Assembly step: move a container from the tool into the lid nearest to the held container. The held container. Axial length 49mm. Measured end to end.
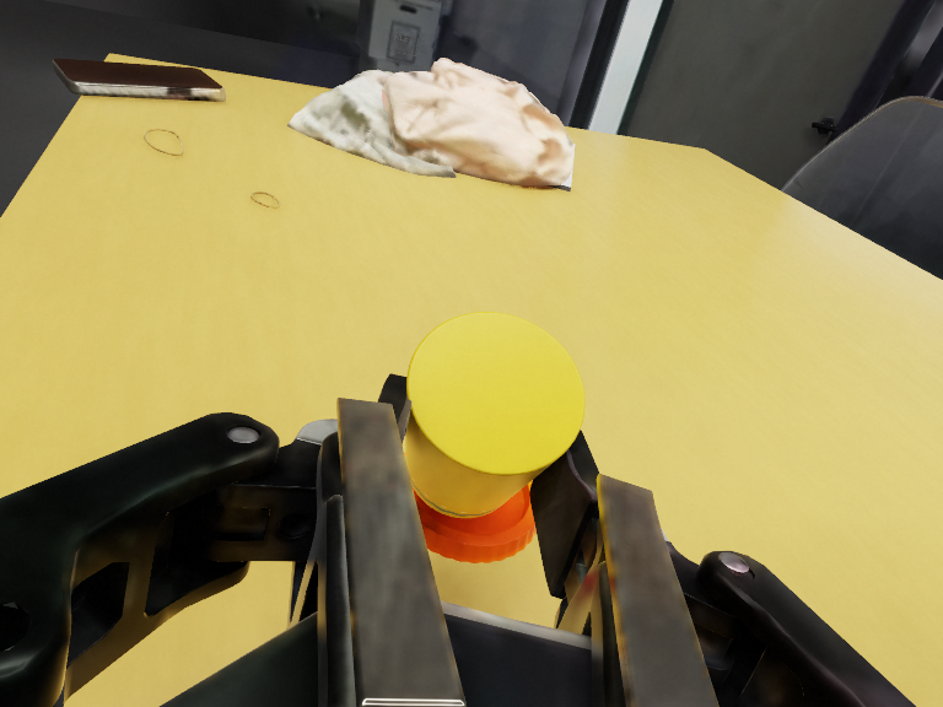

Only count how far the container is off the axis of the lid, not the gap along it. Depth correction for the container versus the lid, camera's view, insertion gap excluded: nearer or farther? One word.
farther
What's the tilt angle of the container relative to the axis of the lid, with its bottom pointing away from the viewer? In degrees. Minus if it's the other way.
+25
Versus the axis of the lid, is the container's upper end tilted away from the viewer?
no
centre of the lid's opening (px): [470, 483]
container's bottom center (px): [463, 461]
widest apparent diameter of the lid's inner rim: 123 px
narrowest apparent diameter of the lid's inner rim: 88 px
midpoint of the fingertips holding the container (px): [475, 435]
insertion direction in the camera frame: [-0.22, 0.81, 0.54]
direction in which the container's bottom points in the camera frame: [-0.18, 0.50, 0.85]
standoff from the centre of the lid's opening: 13.9 mm
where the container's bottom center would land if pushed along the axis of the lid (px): [453, 492]
